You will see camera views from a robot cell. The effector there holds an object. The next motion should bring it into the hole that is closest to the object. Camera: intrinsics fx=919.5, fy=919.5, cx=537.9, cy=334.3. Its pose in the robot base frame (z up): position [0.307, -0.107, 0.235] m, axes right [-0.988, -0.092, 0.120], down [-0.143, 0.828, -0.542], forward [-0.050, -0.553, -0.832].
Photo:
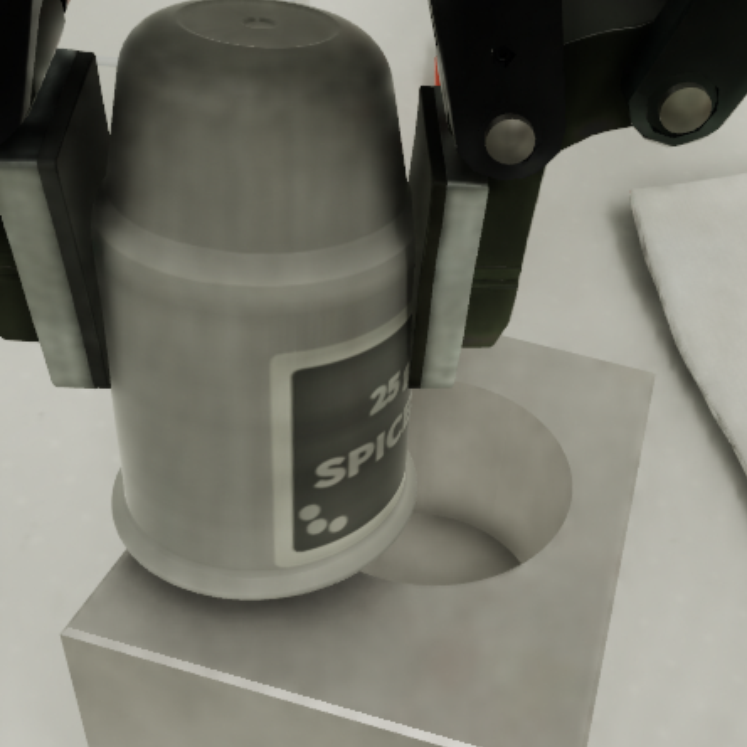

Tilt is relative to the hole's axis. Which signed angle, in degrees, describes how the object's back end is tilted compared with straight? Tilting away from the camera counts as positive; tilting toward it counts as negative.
+2°

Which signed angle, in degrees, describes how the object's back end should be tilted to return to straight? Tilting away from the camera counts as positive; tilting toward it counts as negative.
-2°

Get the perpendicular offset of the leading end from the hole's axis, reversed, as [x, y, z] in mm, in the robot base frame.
[-23.5, -11.1, -4.3]

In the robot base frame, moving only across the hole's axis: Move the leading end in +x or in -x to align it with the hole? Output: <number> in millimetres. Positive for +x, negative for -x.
-23.5

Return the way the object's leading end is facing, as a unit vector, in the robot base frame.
[0.00, 0.38, -0.92]

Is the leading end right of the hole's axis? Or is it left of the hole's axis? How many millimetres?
left, 25.2 mm

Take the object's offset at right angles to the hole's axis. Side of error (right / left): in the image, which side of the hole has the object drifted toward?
Left

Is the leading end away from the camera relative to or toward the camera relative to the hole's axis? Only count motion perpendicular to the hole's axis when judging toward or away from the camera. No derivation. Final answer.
toward

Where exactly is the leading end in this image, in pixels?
[271, 491]

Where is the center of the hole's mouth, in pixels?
[431, 469]

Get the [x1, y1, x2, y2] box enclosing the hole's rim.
[283, 378, 571, 585]

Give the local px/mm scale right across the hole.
6.0

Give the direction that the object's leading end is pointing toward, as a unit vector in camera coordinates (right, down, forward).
[-0.14, 0.82, 0.56]

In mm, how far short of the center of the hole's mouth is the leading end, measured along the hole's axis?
2.2 mm

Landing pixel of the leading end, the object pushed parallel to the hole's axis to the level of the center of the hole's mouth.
[271, 501]
